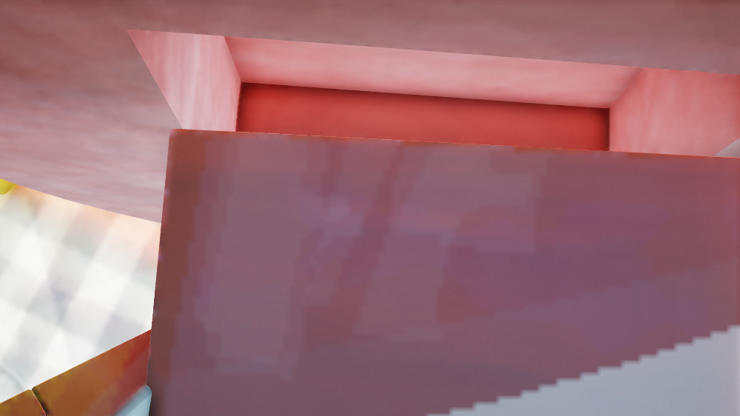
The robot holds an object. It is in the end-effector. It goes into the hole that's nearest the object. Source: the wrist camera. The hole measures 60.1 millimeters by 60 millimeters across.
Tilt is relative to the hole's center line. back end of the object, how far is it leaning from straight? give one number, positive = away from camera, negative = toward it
+3°
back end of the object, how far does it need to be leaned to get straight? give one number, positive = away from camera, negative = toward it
-3°
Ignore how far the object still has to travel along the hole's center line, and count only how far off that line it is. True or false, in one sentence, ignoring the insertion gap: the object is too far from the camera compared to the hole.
True, it is too far from the camera.
